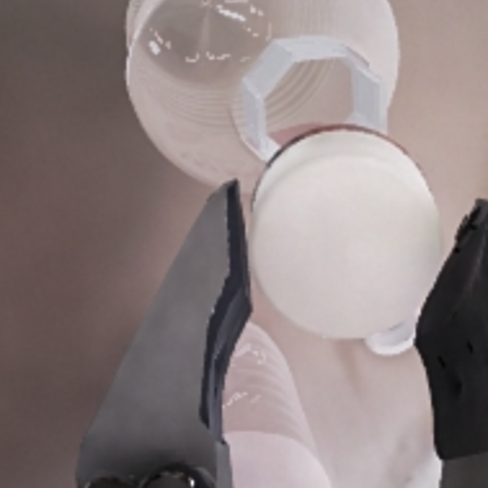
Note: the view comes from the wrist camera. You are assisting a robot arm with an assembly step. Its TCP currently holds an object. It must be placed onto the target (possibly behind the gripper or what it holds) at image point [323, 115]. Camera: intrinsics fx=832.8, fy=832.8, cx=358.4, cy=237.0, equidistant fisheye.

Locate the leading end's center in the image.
(342, 214)
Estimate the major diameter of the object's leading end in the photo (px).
182 px
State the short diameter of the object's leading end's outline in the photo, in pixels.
176 px
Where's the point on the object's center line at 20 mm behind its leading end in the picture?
(344, 246)
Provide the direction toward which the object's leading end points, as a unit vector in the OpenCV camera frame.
[-0.04, -0.27, 0.96]
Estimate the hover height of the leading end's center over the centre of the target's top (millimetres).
10 mm
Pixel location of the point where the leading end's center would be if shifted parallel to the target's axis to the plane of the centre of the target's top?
(327, 196)
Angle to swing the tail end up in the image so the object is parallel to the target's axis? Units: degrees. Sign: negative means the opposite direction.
-6
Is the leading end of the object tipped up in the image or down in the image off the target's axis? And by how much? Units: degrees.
down, 6°
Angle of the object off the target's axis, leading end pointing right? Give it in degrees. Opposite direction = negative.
14
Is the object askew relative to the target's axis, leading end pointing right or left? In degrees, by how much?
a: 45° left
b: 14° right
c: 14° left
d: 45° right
b
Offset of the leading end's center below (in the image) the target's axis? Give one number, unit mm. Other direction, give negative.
16
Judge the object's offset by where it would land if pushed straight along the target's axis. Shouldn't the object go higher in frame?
Yes
